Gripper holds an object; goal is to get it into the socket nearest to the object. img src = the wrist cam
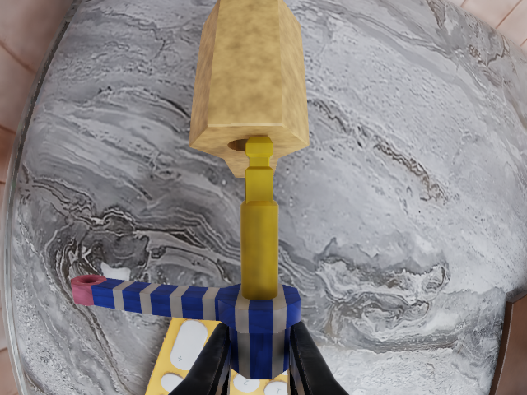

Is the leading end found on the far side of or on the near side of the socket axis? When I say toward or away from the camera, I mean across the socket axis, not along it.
Near side
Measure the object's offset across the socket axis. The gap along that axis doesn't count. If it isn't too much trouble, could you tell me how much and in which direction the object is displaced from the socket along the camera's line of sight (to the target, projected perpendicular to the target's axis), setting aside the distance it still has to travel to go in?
10.3 mm toward the camera
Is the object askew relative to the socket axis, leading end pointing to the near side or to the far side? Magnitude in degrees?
7° to the near side
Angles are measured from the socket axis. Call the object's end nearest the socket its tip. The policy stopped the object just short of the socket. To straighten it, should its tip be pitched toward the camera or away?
Its tip should be pitched away from the camera.
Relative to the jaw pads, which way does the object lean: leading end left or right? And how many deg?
1° left
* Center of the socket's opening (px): (248, 145)
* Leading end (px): (259, 138)
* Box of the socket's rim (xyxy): [227, 138, 269, 151]
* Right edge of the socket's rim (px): (269, 145)
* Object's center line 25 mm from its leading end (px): (259, 217)
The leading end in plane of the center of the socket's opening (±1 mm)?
Yes
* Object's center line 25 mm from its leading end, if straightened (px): (259, 217)
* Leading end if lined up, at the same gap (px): (248, 148)
